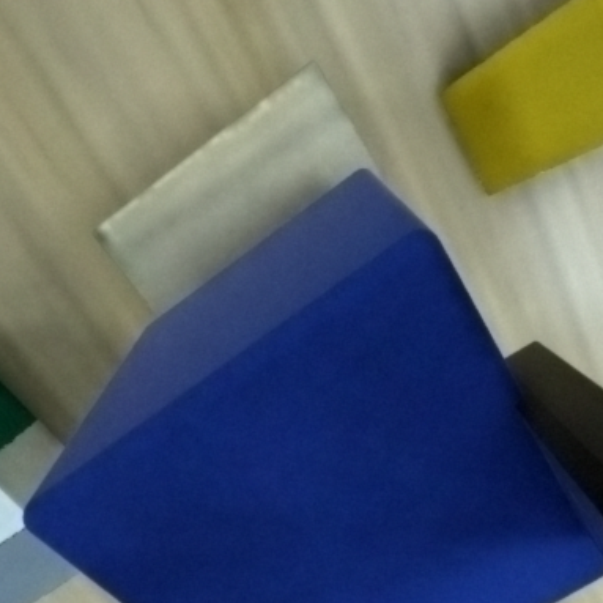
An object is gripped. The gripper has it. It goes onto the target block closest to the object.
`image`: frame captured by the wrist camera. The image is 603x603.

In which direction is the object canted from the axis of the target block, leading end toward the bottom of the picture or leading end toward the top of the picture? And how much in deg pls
8.0° up
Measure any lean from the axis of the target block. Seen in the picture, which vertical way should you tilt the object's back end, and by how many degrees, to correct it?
Up, 8.0°
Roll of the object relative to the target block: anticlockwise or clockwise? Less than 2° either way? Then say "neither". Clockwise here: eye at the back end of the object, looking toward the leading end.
neither
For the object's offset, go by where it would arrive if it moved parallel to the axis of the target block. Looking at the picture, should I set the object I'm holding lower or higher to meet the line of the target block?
higher
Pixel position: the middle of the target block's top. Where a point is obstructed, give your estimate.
(293,285)
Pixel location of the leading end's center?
(328,357)
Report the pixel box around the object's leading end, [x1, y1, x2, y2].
[133, 163, 495, 503]
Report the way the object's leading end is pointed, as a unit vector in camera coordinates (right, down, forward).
[-0.13, -0.43, 0.90]
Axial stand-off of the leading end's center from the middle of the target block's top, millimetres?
Unclear from nearly end-on: about 2 to 14 mm. A look from the side would help.
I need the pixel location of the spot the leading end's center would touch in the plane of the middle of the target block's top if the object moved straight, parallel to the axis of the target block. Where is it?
(327,348)
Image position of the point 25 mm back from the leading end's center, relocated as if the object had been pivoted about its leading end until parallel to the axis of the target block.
(336,402)
